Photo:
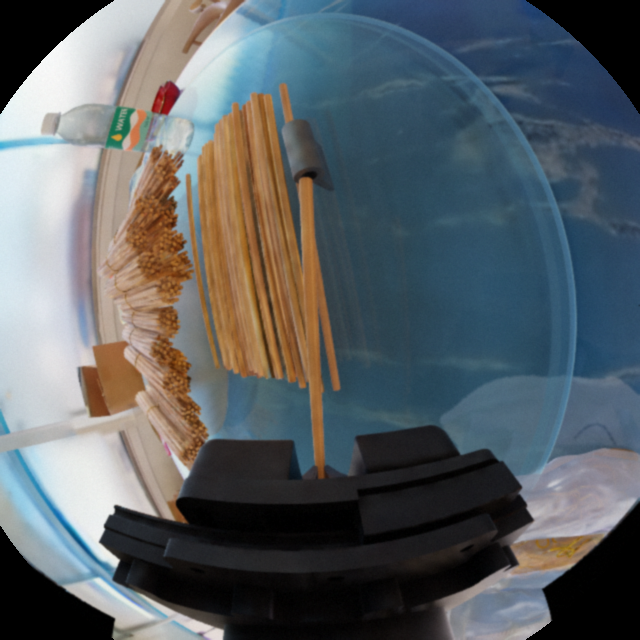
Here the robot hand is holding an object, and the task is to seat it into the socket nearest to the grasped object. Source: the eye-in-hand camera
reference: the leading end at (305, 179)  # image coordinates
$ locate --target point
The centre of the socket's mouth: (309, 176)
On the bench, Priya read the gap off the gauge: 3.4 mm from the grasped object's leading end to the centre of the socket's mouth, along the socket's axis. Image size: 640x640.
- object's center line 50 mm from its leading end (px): (309, 268)
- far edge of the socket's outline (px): (310, 180)
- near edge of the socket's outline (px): (308, 171)
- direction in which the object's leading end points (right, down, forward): [-0.05, -1.00, -0.08]
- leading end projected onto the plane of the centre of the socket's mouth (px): (304, 174)
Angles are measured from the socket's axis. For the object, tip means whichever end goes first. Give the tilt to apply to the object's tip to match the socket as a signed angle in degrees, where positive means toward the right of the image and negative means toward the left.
-11°
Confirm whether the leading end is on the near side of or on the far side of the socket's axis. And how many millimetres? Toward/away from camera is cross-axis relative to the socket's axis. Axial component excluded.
near side, 3 mm
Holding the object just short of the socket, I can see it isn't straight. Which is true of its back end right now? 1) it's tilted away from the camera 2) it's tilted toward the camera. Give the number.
1
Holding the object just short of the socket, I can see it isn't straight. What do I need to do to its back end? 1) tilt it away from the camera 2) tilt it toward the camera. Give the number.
2
